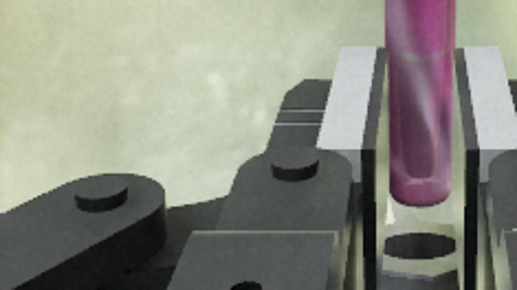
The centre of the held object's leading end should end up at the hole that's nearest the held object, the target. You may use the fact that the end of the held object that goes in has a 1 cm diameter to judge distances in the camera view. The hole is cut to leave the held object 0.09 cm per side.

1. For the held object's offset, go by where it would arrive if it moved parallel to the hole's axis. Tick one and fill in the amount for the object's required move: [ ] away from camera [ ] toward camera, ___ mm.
Toward camera, 1.9 mm
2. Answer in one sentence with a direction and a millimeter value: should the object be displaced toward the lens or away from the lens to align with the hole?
It should be displaced 1.9 mm toward the lens.
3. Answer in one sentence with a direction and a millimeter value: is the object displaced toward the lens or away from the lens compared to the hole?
It is displaced 1.9 mm away from the lens.
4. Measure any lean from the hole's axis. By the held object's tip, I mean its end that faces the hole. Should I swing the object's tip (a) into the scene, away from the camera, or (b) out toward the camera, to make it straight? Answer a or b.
b
